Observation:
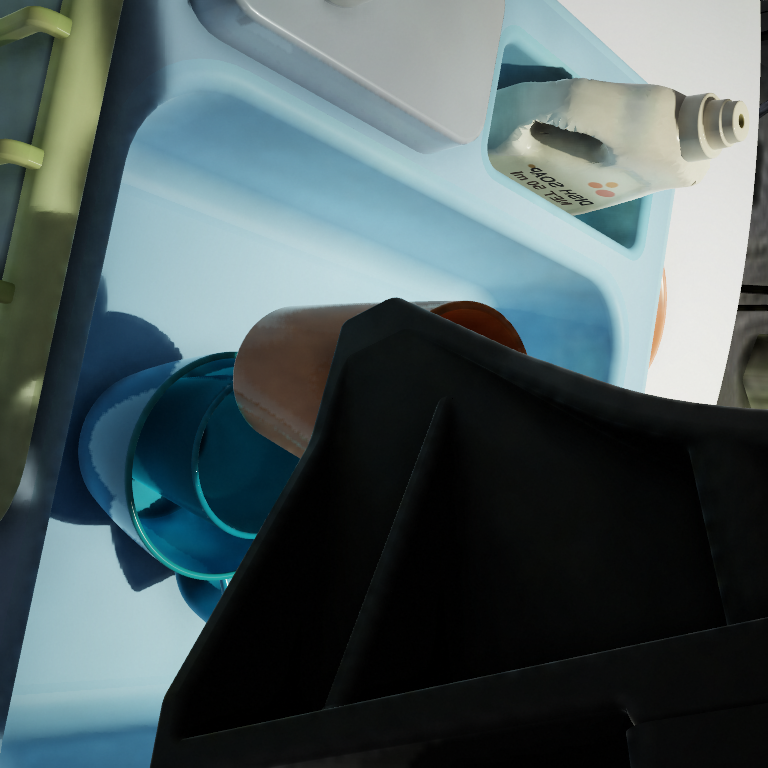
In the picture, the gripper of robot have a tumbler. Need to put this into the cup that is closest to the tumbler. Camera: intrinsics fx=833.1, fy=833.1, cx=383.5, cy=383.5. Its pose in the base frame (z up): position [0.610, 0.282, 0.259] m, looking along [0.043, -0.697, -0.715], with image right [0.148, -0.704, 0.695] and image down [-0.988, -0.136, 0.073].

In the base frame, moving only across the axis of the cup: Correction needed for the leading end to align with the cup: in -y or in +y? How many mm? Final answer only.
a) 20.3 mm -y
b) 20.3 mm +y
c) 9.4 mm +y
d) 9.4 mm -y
d
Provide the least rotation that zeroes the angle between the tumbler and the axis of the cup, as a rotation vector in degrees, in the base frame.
[2, 5, 0]
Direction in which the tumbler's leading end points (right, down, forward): [-0.66, -0.16, 0.74]
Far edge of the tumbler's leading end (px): (341, 384)
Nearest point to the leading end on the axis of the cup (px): (308, 465)
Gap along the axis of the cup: 16.0 mm
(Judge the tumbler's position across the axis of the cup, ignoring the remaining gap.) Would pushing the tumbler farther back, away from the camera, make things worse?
No
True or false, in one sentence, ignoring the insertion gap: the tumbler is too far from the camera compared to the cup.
False, it is not too far from the camera.
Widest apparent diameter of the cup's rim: 157 px
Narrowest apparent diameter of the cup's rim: 125 px
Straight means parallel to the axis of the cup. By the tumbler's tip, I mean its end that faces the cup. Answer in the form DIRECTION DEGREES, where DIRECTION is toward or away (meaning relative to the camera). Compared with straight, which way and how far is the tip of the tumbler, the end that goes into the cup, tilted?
away 2
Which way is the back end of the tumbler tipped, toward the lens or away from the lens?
Toward the lens
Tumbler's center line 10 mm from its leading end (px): (316, 380)
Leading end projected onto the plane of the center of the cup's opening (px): (248, 368)
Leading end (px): (289, 373)
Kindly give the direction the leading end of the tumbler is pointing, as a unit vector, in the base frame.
[0.09, -0.03, -1.00]
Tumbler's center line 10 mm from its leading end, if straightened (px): (318, 376)
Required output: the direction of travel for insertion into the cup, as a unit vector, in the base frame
[0.00, 0.00, -1.00]
